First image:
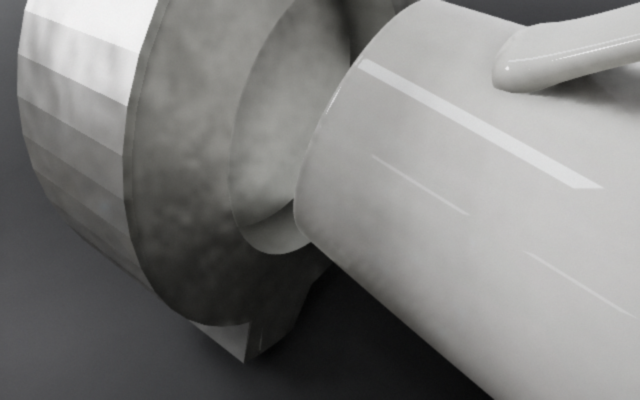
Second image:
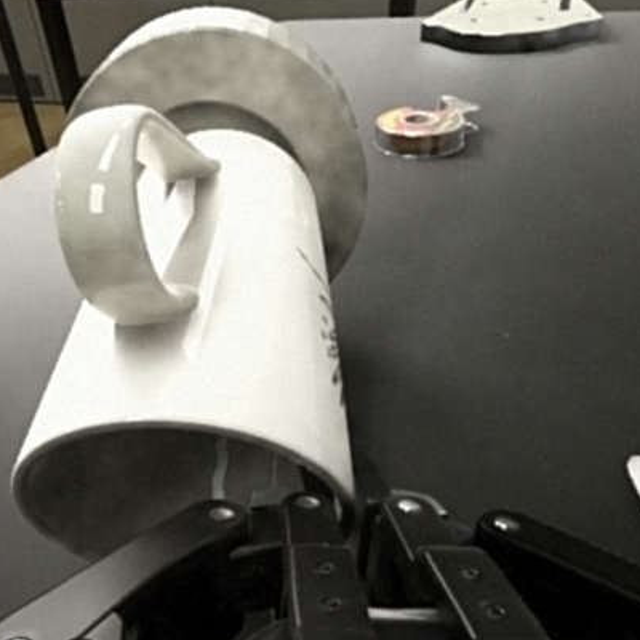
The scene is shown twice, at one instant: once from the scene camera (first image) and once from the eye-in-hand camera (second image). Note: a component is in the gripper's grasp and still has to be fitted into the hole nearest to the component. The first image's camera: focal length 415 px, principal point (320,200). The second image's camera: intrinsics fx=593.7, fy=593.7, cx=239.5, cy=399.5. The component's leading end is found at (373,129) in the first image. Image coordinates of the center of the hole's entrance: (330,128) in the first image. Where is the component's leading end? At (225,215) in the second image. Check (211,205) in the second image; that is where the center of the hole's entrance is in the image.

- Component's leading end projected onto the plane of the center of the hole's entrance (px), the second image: (227,204)
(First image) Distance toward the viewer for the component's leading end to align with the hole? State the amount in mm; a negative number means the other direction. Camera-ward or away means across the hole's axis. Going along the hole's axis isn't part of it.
5.1
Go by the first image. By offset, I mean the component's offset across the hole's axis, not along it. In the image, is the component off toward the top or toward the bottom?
Top
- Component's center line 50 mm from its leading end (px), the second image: (212,306)
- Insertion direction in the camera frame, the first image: [-0.81, -0.39, 0.45]
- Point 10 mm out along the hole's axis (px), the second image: (208,216)
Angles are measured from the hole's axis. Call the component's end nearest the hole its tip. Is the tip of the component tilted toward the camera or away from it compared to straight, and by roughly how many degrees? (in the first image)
Toward the camera, 5°
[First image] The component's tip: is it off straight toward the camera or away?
Toward, by 5°.
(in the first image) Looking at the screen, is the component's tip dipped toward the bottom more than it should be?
No
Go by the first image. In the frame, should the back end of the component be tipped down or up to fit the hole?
up
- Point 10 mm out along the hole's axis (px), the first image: (361,139)
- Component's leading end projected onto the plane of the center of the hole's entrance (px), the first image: (343,118)
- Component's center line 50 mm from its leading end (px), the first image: (550,231)
